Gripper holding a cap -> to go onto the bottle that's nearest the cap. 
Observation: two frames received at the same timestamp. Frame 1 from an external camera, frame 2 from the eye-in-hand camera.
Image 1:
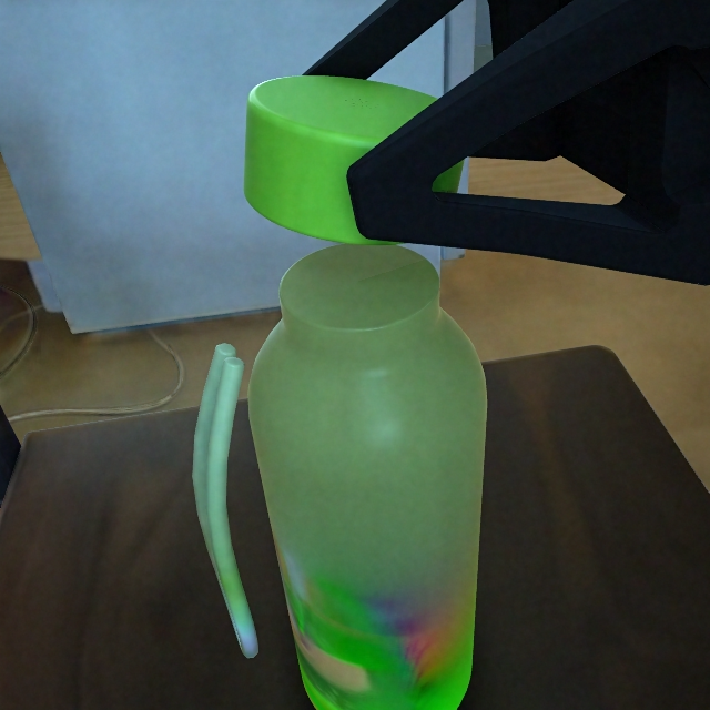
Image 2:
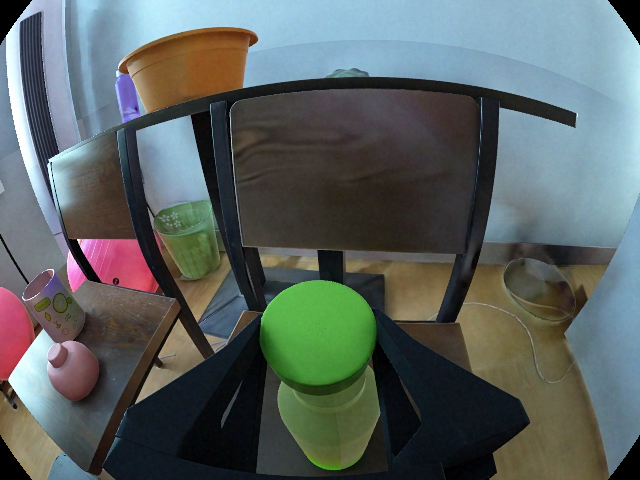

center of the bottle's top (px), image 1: (358, 280)
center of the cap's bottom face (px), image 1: (348, 200)
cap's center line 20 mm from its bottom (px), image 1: (359, 113)
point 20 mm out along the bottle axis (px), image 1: (354, 210)
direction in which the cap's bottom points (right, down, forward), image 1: [-0.13, 0.82, 0.56]
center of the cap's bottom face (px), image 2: (319, 346)
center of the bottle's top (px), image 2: (327, 372)
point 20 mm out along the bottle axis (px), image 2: (325, 354)
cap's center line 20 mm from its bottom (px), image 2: (317, 329)
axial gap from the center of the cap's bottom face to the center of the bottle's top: 24 mm
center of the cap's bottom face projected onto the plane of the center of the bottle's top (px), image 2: (322, 369)
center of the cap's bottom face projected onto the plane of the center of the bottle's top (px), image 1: (354, 287)
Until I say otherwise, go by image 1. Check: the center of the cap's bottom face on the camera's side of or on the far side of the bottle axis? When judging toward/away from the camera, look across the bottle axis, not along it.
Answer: camera's side
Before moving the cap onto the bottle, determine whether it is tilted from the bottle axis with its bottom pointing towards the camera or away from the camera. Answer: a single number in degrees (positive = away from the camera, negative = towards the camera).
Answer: -4
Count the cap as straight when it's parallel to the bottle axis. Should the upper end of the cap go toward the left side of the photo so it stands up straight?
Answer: Yes
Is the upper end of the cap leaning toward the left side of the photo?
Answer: No
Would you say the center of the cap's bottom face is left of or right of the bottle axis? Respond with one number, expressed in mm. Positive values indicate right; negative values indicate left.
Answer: -1
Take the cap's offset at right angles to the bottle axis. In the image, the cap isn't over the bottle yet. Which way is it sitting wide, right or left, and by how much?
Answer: Left, 1 mm
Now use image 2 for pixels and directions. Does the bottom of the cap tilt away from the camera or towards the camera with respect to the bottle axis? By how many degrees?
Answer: away, 12°
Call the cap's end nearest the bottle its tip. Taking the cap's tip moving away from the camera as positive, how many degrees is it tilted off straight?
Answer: 12°
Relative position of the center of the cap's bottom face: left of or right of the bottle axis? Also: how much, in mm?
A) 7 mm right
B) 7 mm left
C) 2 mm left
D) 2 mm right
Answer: C
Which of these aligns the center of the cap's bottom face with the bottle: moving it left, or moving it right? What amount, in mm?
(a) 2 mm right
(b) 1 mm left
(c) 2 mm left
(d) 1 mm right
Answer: a
